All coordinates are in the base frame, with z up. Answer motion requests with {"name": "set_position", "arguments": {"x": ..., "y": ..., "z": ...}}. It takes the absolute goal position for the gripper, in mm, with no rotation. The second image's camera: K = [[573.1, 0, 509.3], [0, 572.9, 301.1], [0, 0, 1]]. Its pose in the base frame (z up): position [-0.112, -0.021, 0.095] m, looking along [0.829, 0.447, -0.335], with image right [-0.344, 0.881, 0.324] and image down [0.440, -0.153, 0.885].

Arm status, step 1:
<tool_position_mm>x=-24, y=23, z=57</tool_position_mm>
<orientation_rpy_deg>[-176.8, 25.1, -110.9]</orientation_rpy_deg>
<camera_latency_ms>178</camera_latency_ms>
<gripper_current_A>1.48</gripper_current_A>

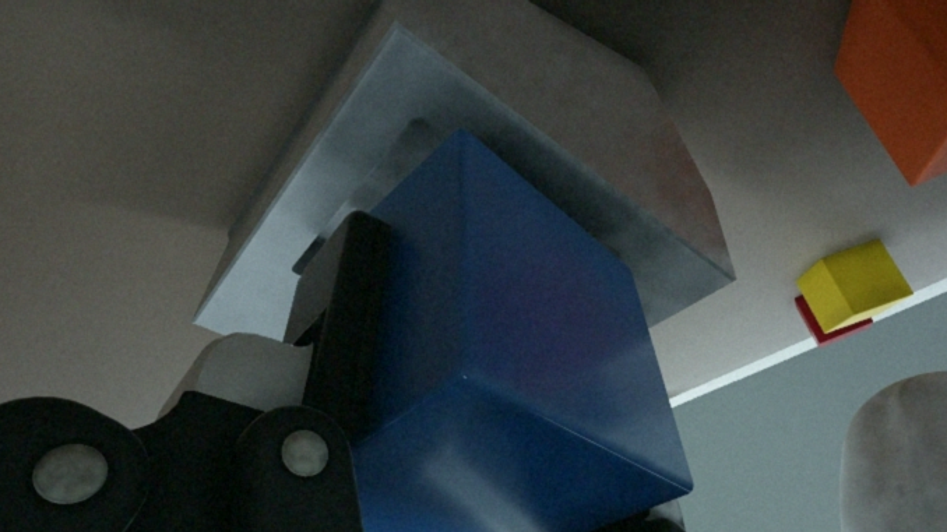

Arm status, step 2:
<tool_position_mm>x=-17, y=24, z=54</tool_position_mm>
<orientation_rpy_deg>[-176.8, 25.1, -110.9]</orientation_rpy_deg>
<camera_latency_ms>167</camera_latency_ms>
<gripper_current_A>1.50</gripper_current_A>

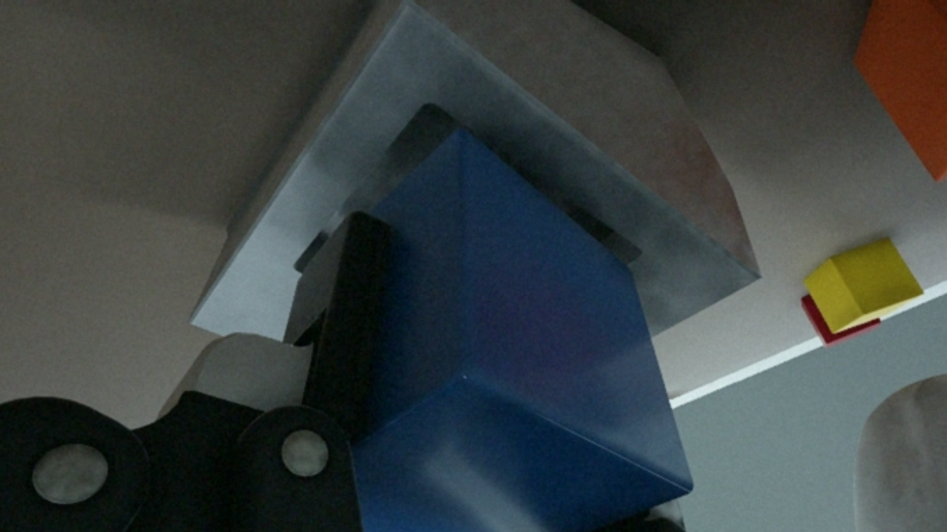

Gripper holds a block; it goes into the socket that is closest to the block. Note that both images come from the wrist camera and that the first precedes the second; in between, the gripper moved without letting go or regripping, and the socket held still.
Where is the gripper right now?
x=-17, y=24, z=54
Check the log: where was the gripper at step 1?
x=-24, y=23, z=57
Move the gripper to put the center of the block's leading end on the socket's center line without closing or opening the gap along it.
{"name": "set_position", "arguments": {"x": -17, "y": 23, "z": 54}}
